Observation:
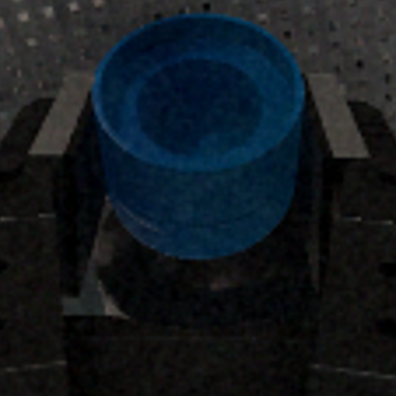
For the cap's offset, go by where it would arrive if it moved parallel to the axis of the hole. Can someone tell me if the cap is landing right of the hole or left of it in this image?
It's landing left of it.

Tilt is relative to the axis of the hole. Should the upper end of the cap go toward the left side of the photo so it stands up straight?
Yes

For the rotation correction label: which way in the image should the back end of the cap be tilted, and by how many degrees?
Left, 6°

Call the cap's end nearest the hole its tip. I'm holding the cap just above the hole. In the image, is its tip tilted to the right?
No

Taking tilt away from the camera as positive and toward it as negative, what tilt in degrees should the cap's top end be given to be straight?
+19°

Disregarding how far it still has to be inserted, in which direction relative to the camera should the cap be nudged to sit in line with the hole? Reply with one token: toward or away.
away

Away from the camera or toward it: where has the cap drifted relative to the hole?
Toward it
